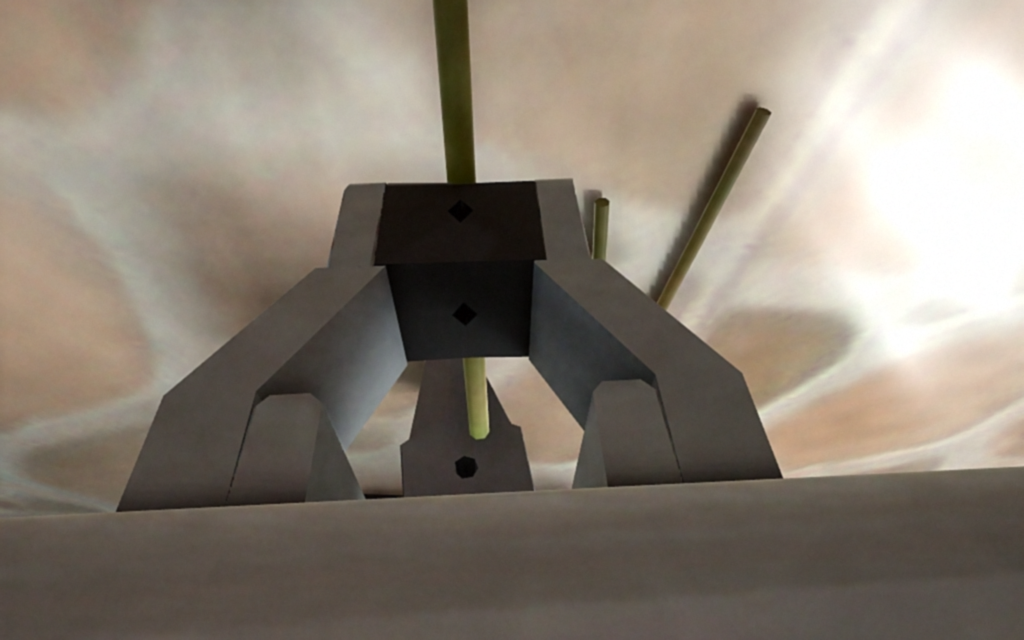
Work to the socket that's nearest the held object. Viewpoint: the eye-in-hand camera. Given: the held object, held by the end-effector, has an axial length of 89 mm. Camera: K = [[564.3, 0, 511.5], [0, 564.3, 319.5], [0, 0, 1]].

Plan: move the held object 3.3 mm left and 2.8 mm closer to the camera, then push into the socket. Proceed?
Not yet. Swing the held object's rear end 4.6° closer to the camera, pivoting on its leading end. Then make that move, and push it straight in.

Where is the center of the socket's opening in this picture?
(465, 467)

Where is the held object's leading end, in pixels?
(479, 431)

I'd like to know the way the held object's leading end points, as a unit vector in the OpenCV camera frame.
[0.00, 0.71, 0.71]

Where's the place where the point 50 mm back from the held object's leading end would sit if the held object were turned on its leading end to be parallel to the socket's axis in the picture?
(470, 244)

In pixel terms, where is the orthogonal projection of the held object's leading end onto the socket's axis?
(463, 445)
